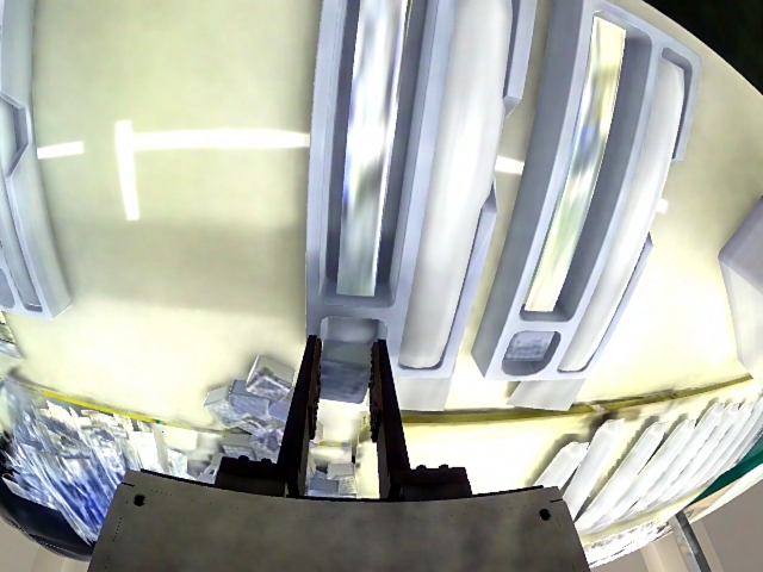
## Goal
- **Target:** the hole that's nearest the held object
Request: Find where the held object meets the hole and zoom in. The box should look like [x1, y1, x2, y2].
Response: [250, 280, 400, 430]
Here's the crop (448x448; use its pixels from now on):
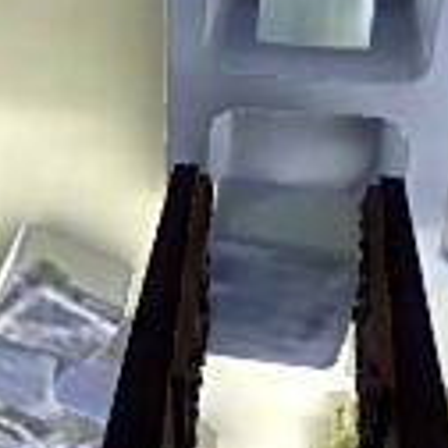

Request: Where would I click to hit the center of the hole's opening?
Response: (304, 188)

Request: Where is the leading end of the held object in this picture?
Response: (279, 240)

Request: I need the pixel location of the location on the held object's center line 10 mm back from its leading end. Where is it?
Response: (277, 280)

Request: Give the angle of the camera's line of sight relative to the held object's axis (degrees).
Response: 46

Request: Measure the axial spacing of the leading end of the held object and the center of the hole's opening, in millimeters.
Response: 13.1

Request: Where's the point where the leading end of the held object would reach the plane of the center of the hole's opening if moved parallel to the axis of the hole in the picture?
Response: (282, 194)

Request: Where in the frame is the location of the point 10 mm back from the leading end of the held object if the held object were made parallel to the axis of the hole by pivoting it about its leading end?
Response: (277, 279)

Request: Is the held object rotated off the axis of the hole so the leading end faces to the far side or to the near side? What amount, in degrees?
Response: 3° to the near side

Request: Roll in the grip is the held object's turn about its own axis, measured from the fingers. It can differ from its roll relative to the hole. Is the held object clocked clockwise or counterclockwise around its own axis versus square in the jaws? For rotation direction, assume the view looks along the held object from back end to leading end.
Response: clockwise

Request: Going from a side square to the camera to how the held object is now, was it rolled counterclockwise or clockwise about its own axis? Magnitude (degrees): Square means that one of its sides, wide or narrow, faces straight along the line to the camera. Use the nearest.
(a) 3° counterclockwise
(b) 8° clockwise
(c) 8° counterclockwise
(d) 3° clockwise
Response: b

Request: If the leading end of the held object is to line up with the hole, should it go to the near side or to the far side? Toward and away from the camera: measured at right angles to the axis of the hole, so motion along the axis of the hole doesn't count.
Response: near side

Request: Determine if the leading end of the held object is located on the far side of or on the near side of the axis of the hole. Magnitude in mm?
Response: 2.0 mm to the far side

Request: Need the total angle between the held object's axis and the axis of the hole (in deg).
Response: 3
